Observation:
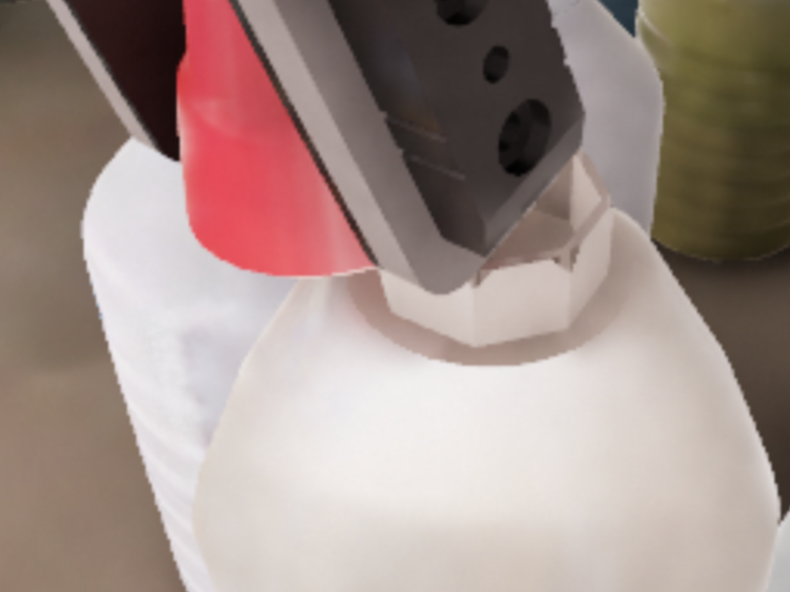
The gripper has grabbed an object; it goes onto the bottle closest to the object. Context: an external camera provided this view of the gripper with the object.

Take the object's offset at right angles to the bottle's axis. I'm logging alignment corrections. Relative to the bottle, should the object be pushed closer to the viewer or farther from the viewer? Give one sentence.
It should be pushed farther from the viewer.

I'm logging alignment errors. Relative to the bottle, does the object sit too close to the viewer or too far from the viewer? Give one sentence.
It sits too close to the viewer.

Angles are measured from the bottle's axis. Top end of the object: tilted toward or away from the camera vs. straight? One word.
away

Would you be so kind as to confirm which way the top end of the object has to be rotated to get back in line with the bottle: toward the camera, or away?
Toward

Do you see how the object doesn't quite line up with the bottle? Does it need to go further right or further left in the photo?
It needs to go further right.

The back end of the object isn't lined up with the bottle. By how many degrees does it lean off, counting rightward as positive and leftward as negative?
-10°
